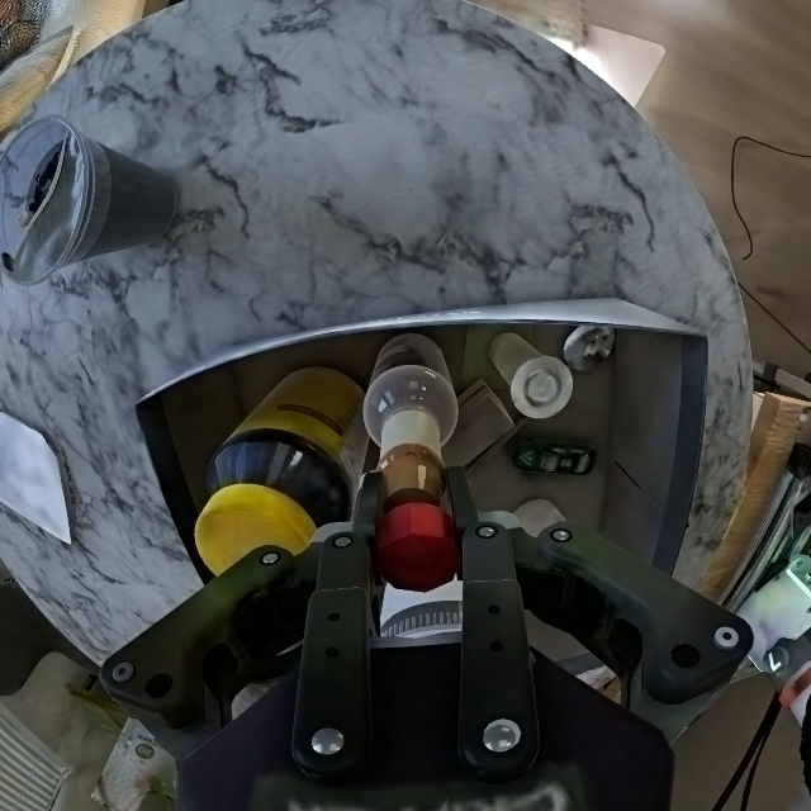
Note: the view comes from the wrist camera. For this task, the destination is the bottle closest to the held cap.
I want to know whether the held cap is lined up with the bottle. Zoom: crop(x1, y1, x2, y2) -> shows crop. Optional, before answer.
crop(320, 450, 470, 600)
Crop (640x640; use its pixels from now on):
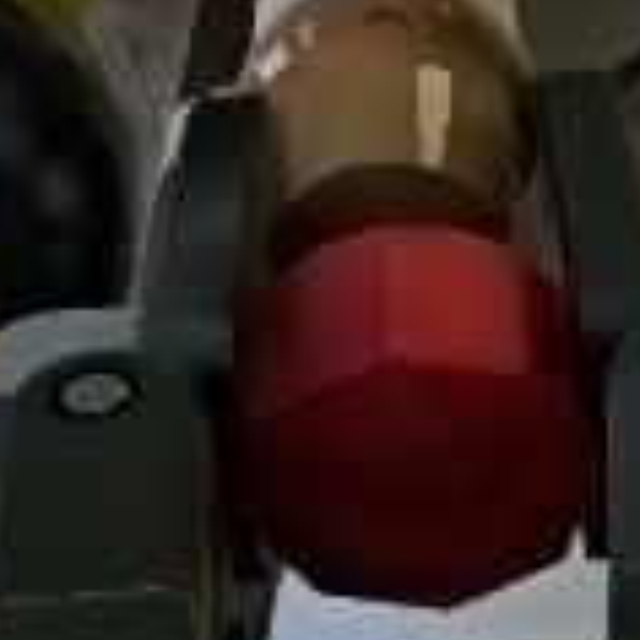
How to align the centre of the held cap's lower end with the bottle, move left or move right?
Left
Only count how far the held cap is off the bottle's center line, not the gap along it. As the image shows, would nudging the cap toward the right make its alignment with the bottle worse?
Yes
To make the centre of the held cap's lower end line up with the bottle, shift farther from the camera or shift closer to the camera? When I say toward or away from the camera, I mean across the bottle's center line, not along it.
Closer
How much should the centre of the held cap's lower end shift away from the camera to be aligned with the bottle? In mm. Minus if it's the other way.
-2.5
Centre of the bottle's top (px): [386, 263]
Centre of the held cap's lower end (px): [413, 356]
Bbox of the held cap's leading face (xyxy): [250, 224, 577, 473]
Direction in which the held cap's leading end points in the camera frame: [0.01, -0.37, 0.93]
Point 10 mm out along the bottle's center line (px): [386, 345]
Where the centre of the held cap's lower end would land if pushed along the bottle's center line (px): [412, 289]
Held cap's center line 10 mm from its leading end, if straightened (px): [415, 447]
